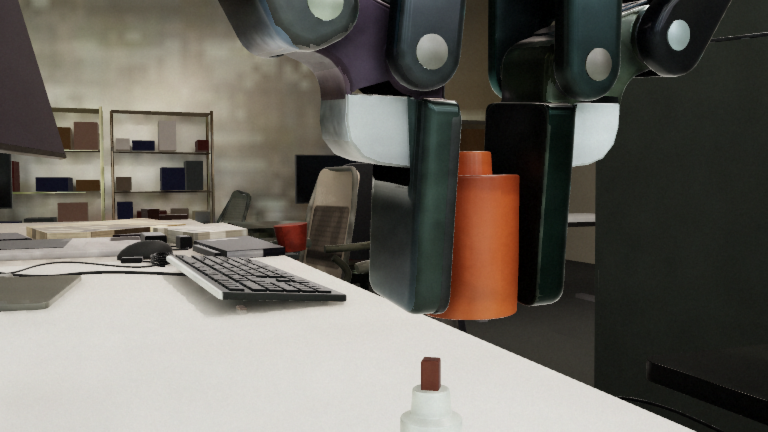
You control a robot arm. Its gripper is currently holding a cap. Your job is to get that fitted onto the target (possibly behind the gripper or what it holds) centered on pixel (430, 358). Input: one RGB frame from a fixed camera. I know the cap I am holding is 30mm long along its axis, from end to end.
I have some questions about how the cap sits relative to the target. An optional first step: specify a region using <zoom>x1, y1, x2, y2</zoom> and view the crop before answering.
<zoom>290, 122, 600, 432</zoom>
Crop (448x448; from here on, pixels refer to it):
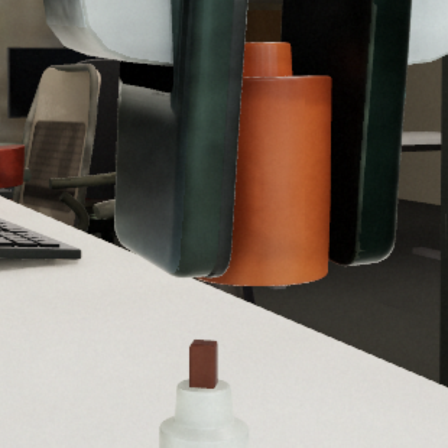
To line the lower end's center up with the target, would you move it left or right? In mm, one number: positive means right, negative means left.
-7.4
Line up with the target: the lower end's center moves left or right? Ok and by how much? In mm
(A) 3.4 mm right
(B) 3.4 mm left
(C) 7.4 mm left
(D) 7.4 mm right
C
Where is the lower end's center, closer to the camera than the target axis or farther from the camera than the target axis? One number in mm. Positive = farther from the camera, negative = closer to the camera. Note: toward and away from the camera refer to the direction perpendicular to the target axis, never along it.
-7.3
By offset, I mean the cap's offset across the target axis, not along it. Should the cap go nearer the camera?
No
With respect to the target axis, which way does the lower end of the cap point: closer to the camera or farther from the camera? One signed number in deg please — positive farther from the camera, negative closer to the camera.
0
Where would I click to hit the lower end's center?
(258, 273)
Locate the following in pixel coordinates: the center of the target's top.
(203, 342)
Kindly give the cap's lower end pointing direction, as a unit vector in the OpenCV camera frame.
[0.02, 1.00, 0.05]
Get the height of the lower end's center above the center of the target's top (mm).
11.1 mm
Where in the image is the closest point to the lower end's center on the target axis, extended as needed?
(203, 263)
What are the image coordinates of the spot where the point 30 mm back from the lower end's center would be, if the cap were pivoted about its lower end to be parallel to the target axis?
(257, 45)
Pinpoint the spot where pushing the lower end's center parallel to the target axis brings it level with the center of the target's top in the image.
(258, 356)
